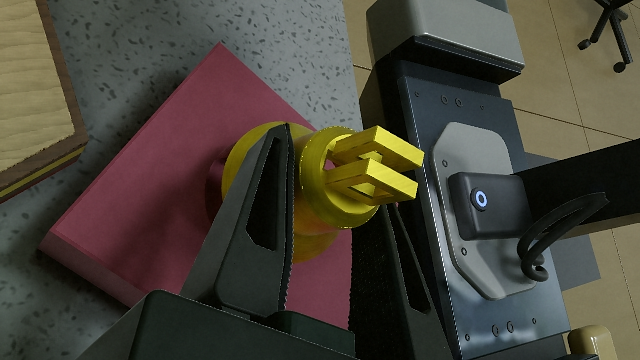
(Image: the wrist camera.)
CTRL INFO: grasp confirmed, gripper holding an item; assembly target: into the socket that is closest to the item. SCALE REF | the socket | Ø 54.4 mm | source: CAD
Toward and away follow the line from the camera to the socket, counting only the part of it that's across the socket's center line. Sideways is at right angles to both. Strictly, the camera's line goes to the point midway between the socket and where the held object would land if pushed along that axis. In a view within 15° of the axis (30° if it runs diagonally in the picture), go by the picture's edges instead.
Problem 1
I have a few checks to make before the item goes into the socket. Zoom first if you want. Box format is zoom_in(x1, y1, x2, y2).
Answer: zoom_in(150, 20, 490, 360)
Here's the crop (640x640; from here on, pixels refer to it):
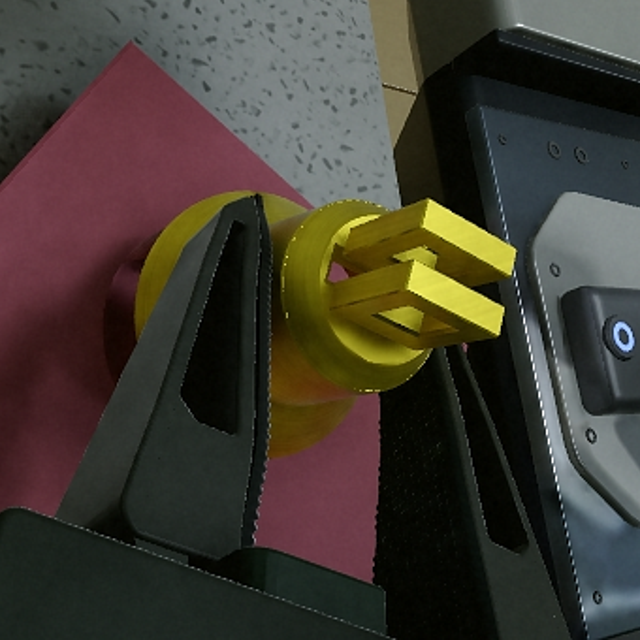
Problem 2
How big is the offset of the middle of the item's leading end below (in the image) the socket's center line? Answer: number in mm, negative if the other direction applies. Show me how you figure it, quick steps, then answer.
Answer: Leading end at (262, 322), socket at (223, 341)
Gap along the axis ≈ 17.2 mm
Pushed straight in, it lands at (220, 343)
Its miss has a component of 0.9 px down in the image
Scale that way ≈ 4.66 px/mm
Offset = 0.9 / 4.66 = 0.2 mm
Answer: 0.2
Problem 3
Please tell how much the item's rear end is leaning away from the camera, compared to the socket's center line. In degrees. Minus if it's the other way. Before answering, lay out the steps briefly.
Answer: If it were straight, the item would be seen about 36° from end-on
It's seen about 30° from end-on
Its rear end leans 36 - 30 = 6° toward the camera, so its leading end points away from the camera
Answer: -6
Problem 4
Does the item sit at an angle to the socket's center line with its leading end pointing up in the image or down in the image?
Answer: up
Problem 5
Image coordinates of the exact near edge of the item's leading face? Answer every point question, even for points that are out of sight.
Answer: (147, 378)
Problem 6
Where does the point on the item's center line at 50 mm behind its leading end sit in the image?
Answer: (418, 280)
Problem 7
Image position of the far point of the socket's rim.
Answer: (311, 296)
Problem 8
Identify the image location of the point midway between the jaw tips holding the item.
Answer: (331, 273)
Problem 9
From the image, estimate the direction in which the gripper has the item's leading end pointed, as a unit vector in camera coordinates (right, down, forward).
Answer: [-0.53, 0.15, 0.83]
